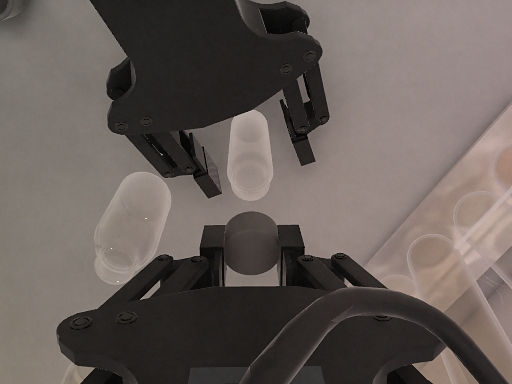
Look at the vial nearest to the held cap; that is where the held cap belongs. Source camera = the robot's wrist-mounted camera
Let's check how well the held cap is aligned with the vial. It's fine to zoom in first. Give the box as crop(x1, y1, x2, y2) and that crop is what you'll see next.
crop(180, 130, 310, 260)
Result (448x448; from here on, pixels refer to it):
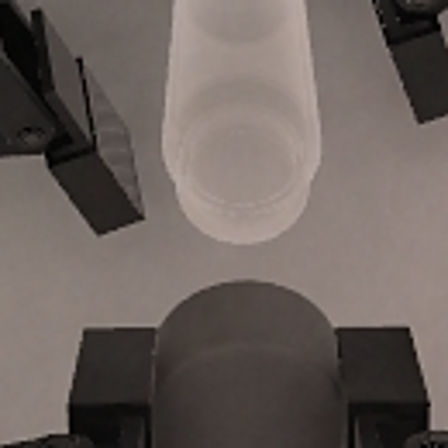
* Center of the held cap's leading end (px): [245, 356]
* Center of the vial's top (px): [243, 190]
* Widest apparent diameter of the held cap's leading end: 190 px
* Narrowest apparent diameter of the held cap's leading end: 153 px
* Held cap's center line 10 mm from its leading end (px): [245, 413]
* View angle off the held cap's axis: 36°
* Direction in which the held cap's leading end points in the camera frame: [-0.01, -0.51, 0.86]
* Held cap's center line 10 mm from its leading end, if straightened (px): [246, 407]
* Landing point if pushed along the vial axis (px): [242, 232]
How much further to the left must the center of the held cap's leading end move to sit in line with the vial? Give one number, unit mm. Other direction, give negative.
-0.3
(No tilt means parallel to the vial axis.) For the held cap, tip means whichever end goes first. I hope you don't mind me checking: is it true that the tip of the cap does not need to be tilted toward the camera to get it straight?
Yes
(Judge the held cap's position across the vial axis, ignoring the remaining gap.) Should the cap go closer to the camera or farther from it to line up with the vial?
Closer
